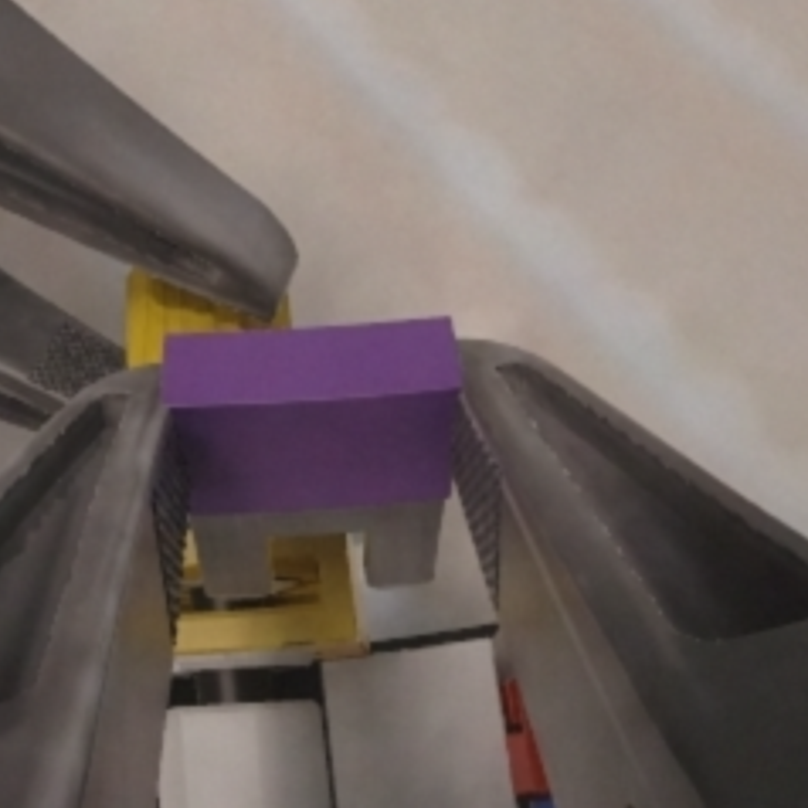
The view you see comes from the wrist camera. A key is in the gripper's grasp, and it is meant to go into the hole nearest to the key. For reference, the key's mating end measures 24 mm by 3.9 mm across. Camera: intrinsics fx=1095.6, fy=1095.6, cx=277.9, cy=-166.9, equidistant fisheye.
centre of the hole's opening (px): (207, 591)
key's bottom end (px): (319, 588)
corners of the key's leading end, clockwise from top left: (214, 582), (421, 568), (424, 589), (214, 603)
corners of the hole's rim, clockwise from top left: (98, 570), (315, 555), (321, 608), (100, 622)
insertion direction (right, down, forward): [0.12, 0.73, 0.67]
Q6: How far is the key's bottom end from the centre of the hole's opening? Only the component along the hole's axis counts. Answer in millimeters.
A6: Can't tell exactly when looking along the axis: roughly 0 to 12 mm. A look from the side would help.
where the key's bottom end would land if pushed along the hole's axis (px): (321, 590)
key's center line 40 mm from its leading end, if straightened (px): (272, 522)
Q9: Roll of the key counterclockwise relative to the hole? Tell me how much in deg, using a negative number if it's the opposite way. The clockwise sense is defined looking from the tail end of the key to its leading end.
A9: -1
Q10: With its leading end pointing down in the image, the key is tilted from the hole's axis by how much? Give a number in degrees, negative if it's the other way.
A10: 18
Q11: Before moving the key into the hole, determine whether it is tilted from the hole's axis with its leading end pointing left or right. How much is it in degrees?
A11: left, 4°
